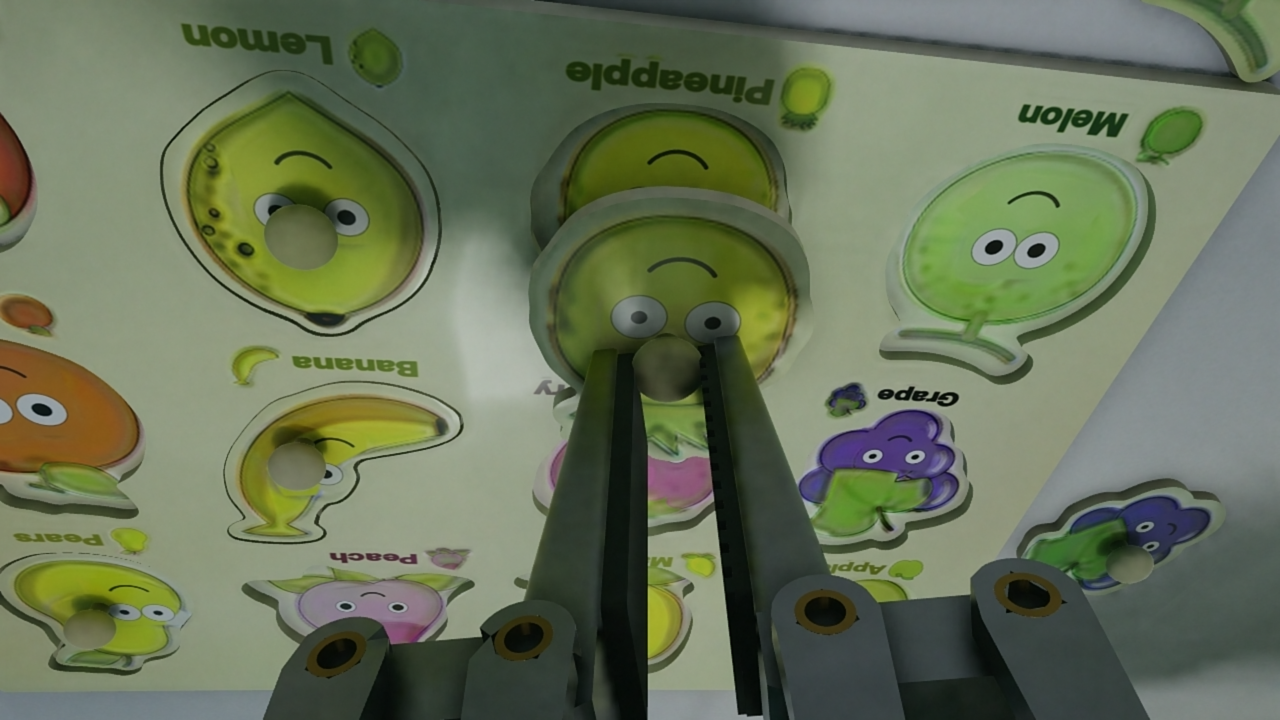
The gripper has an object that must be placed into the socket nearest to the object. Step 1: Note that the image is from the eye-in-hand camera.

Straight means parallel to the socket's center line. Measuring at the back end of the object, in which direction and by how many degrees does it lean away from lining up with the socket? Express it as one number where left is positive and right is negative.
+2.5°

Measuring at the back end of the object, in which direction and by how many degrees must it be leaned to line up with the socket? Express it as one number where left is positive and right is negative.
-2.5°

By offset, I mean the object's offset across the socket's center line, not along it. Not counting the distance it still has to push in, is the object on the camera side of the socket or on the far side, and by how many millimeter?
On the far side, 2.3 mm.

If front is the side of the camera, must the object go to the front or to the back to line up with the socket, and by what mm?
To the front, 2.3 mm.
